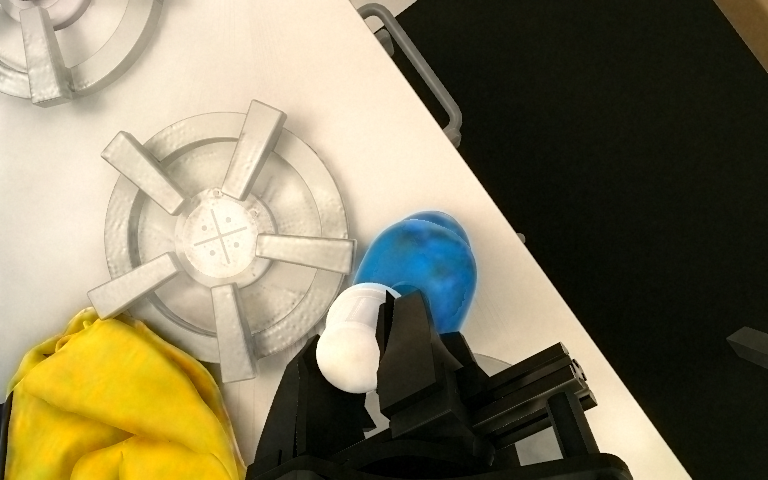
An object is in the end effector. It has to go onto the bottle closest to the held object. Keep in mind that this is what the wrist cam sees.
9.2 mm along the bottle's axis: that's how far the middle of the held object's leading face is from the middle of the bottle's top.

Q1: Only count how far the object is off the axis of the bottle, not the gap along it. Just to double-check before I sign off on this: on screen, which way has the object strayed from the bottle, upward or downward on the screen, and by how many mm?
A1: Downward, 2.7 mm

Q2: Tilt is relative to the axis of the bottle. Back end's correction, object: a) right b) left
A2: a

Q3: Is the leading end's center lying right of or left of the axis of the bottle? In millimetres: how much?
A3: 8.9 mm left

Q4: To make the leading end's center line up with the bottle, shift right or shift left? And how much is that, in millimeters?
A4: 8.9 mm right

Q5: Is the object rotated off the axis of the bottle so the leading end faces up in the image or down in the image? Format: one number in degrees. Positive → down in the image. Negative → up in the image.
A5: -13

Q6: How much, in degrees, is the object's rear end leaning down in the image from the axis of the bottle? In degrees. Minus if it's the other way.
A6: 13

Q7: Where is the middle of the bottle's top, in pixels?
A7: (405, 309)

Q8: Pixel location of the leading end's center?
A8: (372, 323)

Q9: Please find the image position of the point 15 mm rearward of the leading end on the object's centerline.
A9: (360, 345)

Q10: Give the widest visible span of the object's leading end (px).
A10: 87

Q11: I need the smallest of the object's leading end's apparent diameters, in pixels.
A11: 78

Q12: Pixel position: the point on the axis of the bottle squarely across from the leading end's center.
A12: (403, 314)

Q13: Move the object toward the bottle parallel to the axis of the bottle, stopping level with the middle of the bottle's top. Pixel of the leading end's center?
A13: (376, 318)
